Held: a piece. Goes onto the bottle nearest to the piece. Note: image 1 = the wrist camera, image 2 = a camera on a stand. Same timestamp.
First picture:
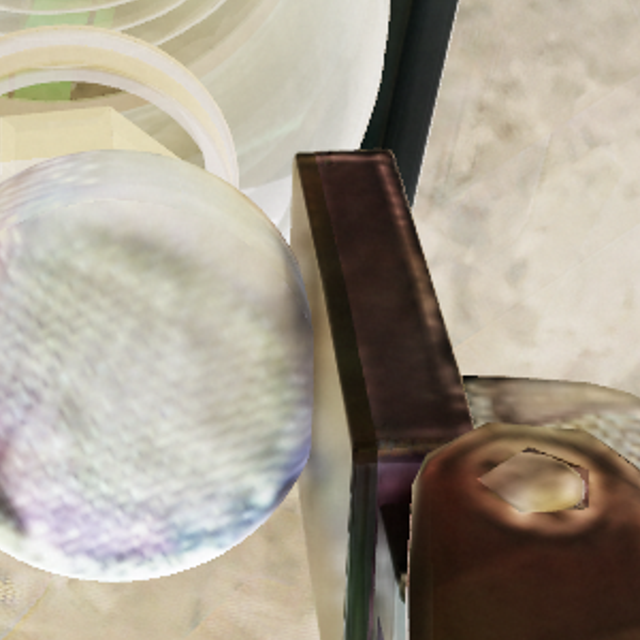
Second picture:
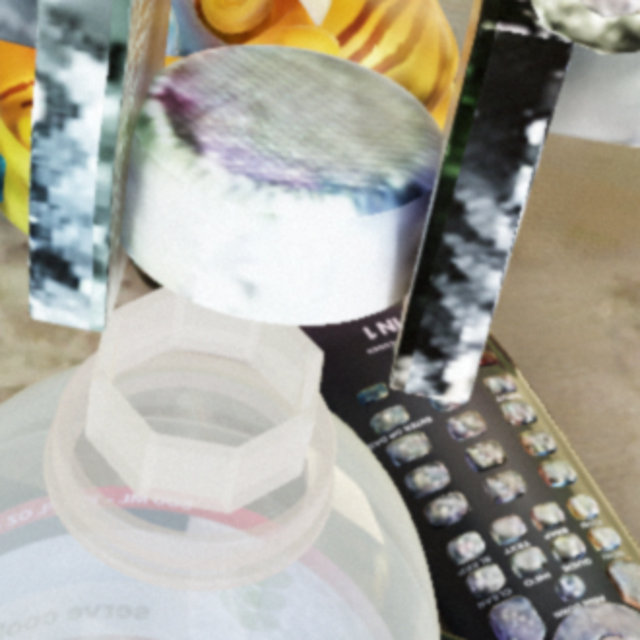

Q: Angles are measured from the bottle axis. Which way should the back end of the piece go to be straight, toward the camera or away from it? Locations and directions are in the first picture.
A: Away from the camera, by 11°.
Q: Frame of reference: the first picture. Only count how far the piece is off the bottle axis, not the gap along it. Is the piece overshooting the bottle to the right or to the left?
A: right
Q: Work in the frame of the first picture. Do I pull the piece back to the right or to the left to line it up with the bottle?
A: left
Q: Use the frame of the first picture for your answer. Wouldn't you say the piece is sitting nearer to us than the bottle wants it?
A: Yes
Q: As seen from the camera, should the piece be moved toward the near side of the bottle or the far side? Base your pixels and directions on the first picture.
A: far
